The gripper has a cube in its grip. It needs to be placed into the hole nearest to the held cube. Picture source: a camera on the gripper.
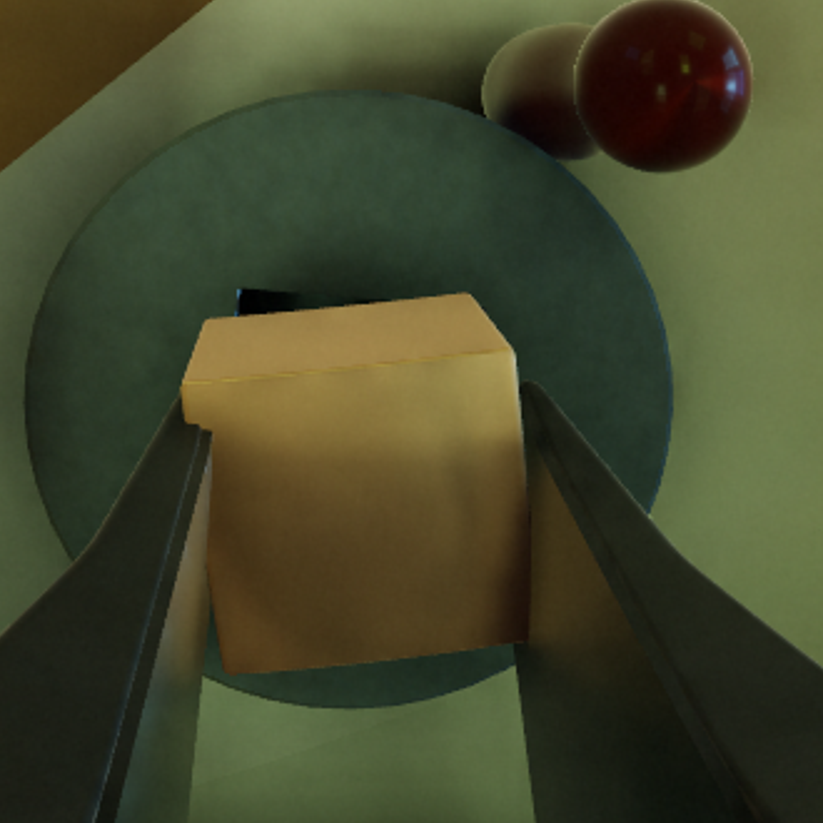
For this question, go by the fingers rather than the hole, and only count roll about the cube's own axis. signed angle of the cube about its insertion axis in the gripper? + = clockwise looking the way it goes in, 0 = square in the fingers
-9°
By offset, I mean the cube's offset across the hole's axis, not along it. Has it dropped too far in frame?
No
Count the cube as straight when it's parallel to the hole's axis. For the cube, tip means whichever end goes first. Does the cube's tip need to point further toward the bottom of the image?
Yes
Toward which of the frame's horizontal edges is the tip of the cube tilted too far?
Toward the top edge
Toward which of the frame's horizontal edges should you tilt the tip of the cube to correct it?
Toward the bottom edge
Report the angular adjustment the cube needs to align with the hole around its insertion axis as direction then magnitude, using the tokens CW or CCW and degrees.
CW 11
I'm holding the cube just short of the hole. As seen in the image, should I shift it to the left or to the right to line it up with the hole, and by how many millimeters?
To the right, 0.9 mm
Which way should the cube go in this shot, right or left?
It should go right.
